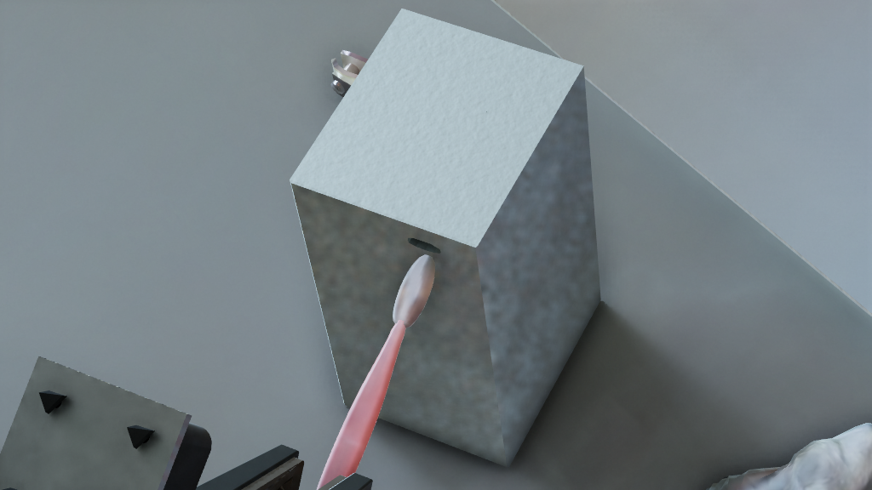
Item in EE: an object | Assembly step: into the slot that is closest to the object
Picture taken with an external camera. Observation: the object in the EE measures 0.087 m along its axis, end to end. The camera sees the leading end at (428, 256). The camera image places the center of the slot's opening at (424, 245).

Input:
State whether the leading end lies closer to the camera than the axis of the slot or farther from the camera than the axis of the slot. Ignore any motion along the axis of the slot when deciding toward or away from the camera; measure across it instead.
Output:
Farther

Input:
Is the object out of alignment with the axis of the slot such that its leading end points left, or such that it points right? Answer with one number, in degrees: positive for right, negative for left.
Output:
-8

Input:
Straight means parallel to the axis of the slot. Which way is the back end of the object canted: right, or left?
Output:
It's canted right.

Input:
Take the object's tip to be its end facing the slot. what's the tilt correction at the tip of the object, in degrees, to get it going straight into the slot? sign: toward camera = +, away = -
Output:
-7°

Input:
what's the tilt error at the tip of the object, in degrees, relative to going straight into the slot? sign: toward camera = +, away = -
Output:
+7°
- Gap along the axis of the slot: 1 mm
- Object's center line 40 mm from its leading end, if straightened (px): (337, 407)
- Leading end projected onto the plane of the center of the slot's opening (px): (431, 252)
